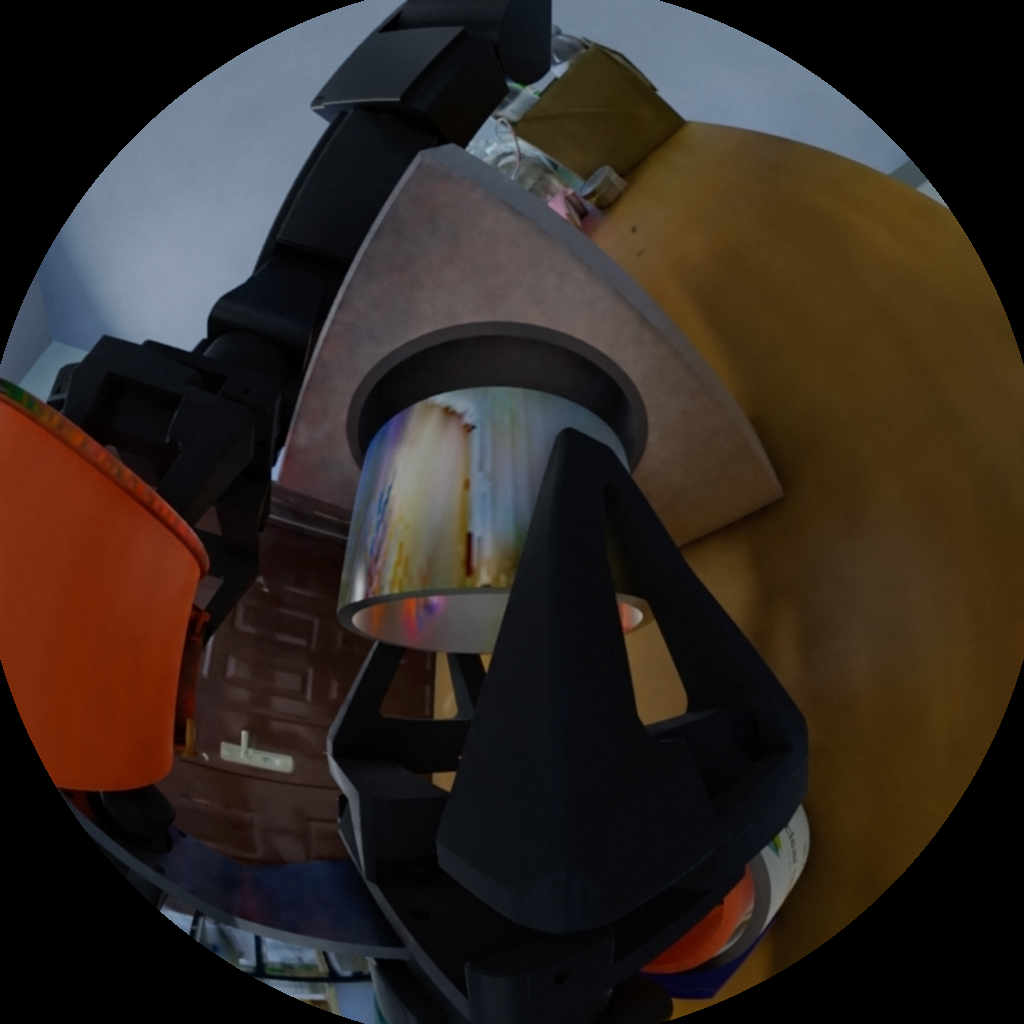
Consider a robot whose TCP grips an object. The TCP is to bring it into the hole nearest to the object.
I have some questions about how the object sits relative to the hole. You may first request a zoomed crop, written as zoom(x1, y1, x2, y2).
zoom(230, 90, 770, 630)
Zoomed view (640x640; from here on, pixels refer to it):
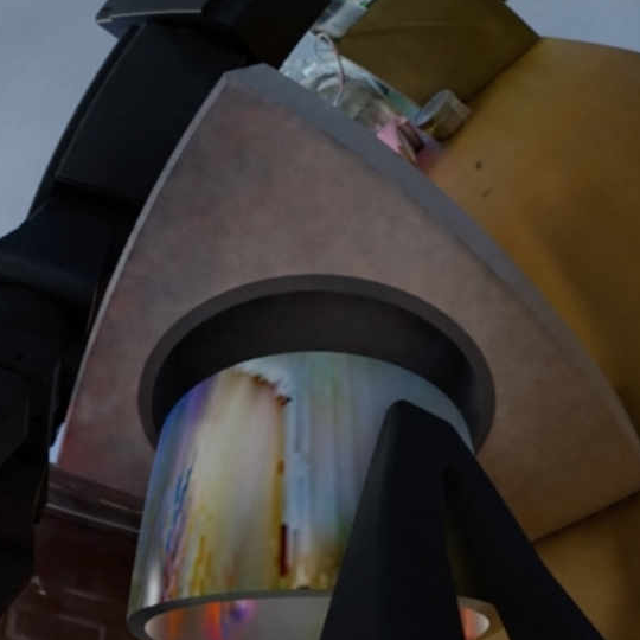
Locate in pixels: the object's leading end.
(314,470)
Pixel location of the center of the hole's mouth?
(316,433)
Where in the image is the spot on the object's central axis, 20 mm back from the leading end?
(315,537)
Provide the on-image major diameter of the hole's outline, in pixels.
330
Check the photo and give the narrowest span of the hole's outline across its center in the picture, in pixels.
223
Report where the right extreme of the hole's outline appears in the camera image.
(474,438)
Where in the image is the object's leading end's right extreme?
(463,471)
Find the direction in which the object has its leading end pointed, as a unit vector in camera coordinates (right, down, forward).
[-0.03, -0.87, 0.50]
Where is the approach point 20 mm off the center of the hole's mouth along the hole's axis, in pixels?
(315,501)
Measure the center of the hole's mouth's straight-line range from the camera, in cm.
11.1 cm
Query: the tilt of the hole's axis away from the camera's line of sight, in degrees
50
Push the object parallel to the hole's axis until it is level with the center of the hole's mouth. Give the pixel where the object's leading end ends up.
(315,459)
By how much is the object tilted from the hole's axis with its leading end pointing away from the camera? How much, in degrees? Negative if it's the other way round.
-1
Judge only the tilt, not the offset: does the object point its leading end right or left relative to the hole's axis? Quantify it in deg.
1° left
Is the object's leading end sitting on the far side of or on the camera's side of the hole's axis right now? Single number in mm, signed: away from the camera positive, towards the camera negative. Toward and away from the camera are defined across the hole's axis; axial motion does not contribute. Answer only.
11
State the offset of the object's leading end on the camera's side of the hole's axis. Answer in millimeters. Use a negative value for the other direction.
-11
